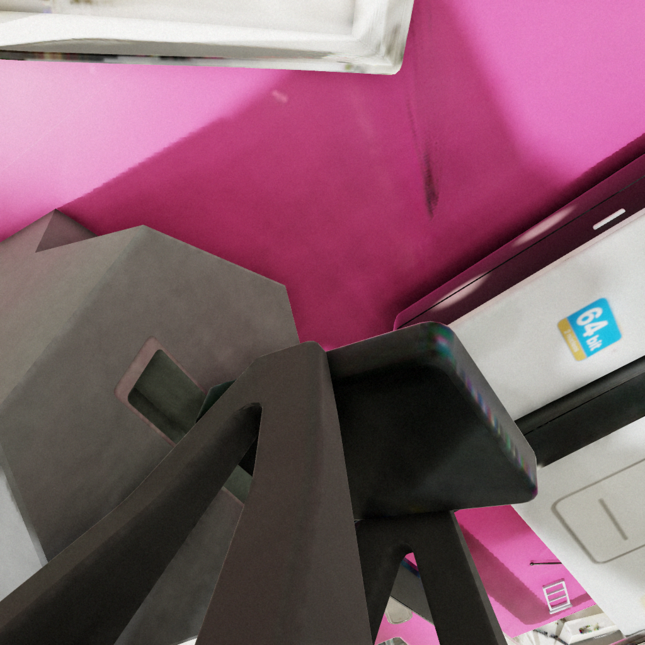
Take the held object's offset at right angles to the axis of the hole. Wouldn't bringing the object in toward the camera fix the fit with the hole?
Yes

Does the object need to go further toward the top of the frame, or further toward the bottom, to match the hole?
Further toward the top

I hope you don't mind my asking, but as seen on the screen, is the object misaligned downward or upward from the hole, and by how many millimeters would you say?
Downward, 4.7 mm

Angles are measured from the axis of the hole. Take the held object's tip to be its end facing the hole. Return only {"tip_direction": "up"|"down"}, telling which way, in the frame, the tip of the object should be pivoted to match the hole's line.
{"tip_direction": "up"}

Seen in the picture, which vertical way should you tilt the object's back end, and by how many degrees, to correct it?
Down, 11°

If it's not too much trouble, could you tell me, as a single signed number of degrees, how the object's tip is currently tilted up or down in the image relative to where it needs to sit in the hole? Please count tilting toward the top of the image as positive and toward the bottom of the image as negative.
-11°
